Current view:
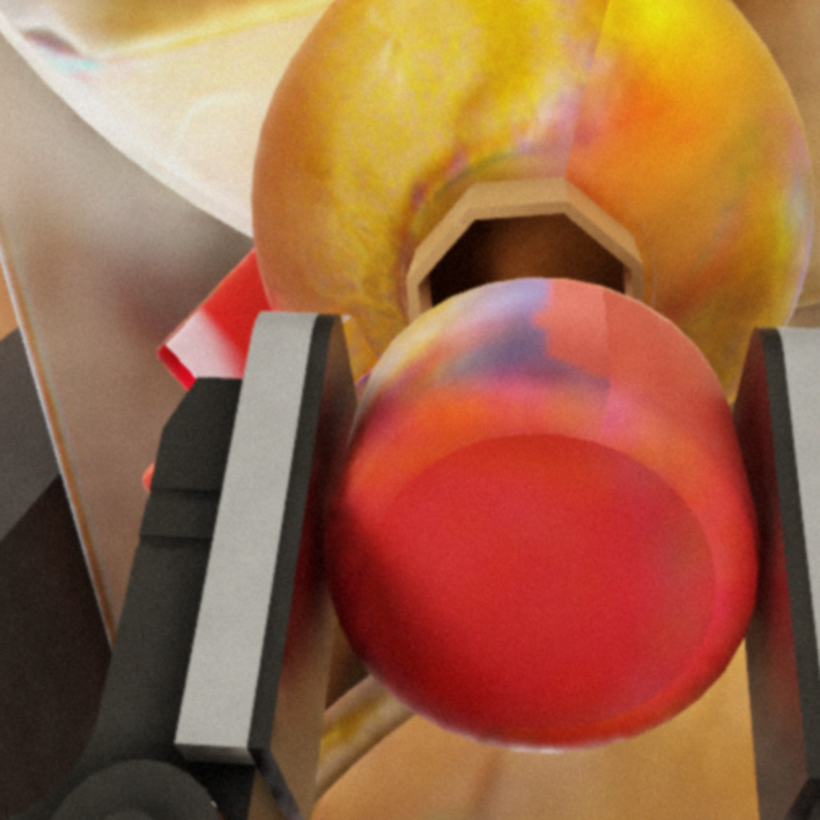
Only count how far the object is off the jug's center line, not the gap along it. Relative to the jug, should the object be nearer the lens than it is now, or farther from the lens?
Nearer
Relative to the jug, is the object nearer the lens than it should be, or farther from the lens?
Farther
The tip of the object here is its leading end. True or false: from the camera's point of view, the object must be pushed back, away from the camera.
False
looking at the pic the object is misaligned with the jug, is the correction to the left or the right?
to the left
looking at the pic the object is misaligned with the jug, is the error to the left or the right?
to the right
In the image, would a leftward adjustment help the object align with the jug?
Yes
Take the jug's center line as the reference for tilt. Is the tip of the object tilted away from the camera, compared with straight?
No
